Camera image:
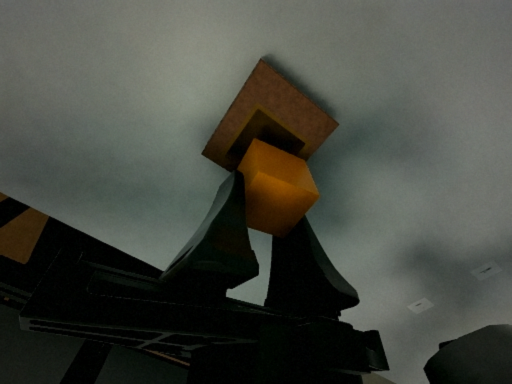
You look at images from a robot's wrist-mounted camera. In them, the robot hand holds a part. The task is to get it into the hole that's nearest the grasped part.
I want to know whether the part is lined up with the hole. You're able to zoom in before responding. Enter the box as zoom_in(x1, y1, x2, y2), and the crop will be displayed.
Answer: zoom_in(160, 50, 370, 260)
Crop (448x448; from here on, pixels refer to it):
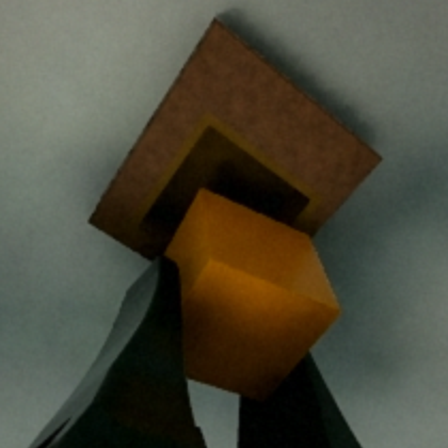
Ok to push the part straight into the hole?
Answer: Not yet. Swing the part's tail end 3 degrees left and 8 degrees towards the camera, pivoting on its leading end. Turn it 8 degrees clockwise, as seen from its tail end. Move the part 14.6 mm towards the camera. Then push it straight in.
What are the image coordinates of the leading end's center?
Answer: [226, 259]
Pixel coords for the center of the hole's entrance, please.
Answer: [222, 214]
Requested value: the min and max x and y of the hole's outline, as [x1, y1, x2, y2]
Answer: [136, 123, 311, 289]
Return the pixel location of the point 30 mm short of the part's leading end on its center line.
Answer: [236, 317]
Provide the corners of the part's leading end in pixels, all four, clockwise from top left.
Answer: [201, 185], [309, 235], [247, 320], [147, 283]
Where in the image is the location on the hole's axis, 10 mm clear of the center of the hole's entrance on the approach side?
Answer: [223, 225]
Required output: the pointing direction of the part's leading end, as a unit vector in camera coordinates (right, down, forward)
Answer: [-0.06, -0.62, 0.78]
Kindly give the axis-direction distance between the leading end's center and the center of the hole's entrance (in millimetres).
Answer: 4.2 mm
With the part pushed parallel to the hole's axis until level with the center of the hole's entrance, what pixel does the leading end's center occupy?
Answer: [226, 254]
